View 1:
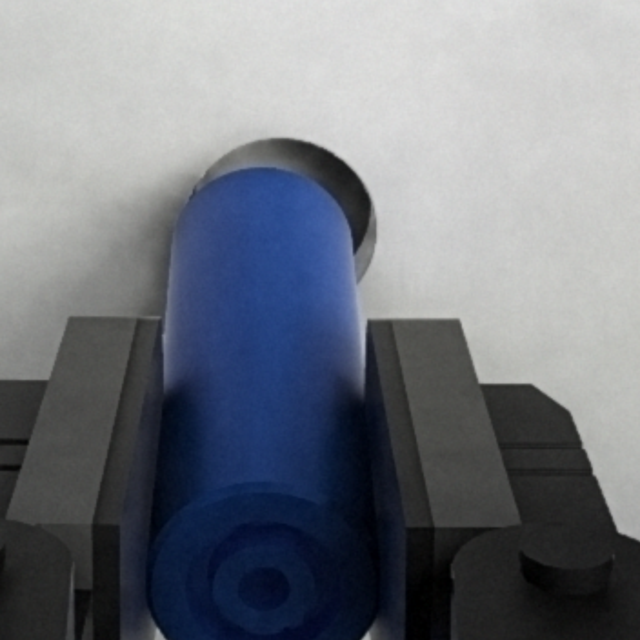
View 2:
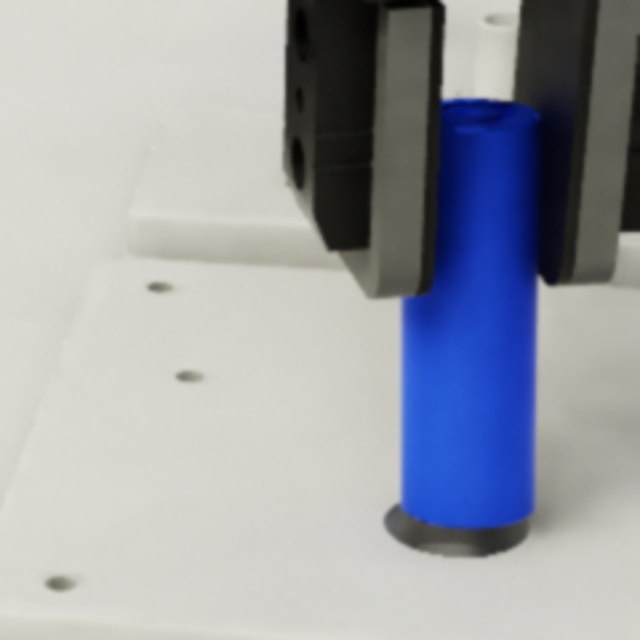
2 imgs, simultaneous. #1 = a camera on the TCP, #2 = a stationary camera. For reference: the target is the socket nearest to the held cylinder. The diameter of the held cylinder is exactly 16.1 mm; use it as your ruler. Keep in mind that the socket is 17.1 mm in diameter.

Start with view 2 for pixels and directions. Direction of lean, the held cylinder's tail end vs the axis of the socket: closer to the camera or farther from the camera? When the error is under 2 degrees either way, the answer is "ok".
Farther
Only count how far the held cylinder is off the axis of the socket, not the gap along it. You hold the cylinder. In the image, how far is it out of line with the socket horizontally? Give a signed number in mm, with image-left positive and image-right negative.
-1.2 mm
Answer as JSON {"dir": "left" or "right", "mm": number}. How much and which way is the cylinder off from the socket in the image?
{"dir": "right", "mm": 1.2}
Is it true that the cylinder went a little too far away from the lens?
Yes
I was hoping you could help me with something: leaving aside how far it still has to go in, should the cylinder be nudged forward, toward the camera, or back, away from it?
forward
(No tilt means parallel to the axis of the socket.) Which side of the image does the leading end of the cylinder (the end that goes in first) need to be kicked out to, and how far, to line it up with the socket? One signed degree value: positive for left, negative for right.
2°
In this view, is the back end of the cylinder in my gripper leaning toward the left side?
Yes
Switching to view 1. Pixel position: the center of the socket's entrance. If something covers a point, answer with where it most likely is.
x=279, y=231
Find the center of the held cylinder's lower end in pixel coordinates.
x=261, y=246
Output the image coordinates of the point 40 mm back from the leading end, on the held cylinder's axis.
x=263, y=508
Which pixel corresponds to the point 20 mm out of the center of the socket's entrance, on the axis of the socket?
x=283, y=314
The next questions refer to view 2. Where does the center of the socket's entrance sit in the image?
x=456, y=523
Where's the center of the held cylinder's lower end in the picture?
x=467, y=508
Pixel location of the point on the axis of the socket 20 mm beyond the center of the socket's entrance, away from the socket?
x=463, y=372
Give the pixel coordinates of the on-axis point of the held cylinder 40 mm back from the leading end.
x=469, y=188
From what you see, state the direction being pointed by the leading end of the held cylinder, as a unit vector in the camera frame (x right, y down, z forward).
[0.04, 0.97, 0.25]
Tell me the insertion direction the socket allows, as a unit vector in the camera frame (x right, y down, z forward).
[0.03, 0.93, 0.37]
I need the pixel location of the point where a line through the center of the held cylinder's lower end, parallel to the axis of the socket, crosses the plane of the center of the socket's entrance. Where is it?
x=467, y=519
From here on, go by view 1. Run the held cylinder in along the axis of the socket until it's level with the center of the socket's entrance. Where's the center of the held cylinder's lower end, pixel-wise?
x=261, y=240
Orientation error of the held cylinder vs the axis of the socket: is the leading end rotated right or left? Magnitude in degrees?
0 degrees
